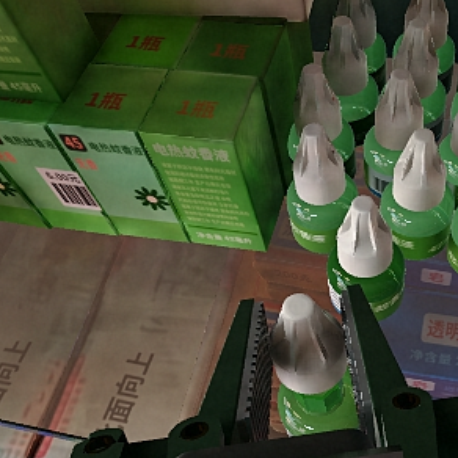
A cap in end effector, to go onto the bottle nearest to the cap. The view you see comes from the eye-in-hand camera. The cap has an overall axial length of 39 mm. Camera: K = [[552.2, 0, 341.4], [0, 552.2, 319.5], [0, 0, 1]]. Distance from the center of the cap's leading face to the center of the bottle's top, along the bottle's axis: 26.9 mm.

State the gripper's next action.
Shift the cap 0.51 cm away from the camera. Then guide it straight on.
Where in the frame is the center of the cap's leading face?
(311, 359)
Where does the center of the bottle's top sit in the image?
(315, 375)
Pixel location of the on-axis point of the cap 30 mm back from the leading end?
(301, 320)
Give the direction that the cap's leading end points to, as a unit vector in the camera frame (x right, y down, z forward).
[0.05, 0.47, 0.88]
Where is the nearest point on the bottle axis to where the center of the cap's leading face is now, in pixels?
(307, 347)
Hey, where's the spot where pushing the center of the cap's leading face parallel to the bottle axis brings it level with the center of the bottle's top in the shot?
(318, 386)
